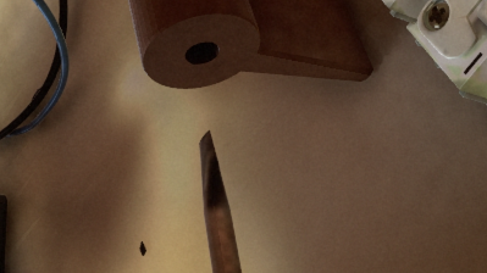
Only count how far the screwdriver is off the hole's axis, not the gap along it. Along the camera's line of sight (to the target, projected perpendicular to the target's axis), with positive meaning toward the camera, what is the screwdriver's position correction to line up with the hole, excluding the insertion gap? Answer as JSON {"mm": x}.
{"mm": -6}
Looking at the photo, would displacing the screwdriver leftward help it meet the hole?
No
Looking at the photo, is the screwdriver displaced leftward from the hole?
Yes
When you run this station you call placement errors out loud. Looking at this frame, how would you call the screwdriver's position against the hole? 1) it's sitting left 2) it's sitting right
1
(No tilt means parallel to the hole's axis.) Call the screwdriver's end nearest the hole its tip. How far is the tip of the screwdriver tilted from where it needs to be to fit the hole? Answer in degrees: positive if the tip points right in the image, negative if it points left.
+3°
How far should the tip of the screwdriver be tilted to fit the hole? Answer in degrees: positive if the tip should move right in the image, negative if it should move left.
-3°
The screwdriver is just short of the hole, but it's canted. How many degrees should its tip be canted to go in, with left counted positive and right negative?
+3°
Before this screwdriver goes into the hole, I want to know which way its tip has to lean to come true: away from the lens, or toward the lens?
Toward the lens
